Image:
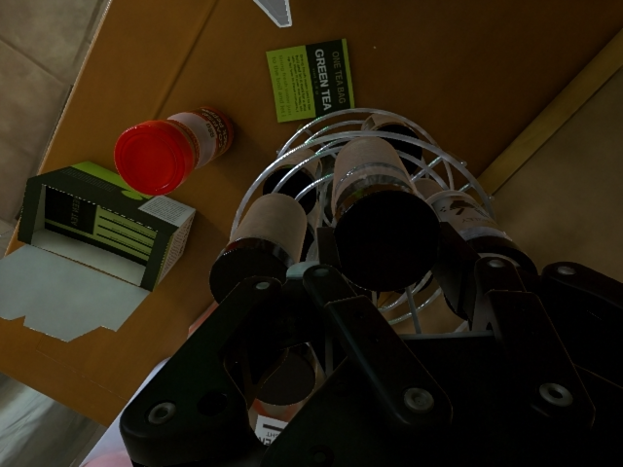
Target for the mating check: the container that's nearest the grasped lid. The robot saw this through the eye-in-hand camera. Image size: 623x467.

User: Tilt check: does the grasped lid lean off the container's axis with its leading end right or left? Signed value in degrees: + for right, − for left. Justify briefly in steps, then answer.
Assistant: Leading end at x=381, y=233
10 mm back along its center line: x=386, y=242
If it were straight, that would be at x=383, y=243
The difference has a component of 2.7 px right
At about 2.49 px/mm, that's 2.7 / 2.49 = 1.1 mm
Its rear end leans asin(1.1 / 10) = 6° that way, so its leading end points left
So: -6
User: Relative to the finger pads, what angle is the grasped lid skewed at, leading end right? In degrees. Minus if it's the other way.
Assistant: 0
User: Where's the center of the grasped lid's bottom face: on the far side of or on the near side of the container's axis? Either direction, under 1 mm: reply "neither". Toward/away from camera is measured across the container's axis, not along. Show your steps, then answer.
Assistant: Leading end at x=381, y=233, container at x=374, y=205
Gap along the axis ≈ 28.3 mm
Pushed straight on, it lands at x=376, y=210
Its miss has a component of 5.0 px to the far side
Scale that way ≈ 1.88 px/mm
Offset = 5.0 / 1.88 = 2.7 mm
So: Far side
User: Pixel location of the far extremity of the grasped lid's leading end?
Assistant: x=390, y=278
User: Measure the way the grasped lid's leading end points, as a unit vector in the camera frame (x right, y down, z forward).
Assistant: [-0.02, -0.36, 0.93]
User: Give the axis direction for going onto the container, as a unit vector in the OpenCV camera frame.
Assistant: [0.08, -0.41, 0.91]
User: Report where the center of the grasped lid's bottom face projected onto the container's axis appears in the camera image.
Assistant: x=379, y=228
